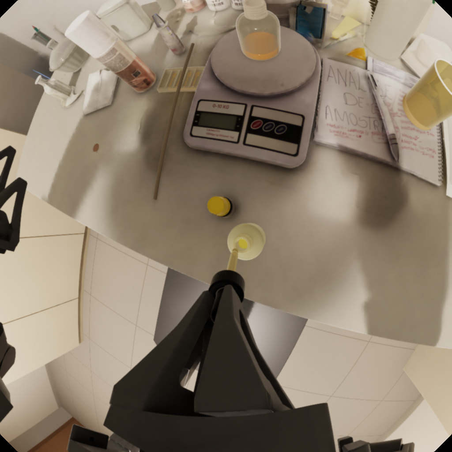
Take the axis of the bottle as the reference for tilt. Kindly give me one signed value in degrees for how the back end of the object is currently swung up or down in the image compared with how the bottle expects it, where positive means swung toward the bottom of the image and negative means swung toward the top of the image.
+15°
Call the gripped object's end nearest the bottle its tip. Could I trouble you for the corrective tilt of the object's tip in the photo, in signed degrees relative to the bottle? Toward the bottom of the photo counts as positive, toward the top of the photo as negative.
+15°
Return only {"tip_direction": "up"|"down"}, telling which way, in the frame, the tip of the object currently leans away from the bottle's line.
{"tip_direction": "up"}
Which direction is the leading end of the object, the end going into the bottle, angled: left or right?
left
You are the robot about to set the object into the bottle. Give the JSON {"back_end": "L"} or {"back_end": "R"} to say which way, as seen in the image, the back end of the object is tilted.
{"back_end": "R"}
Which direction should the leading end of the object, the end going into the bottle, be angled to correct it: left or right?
right
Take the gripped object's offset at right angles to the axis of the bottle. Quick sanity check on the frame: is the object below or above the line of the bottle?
Below
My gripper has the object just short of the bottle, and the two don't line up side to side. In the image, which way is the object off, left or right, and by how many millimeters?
Left, 5.4 mm
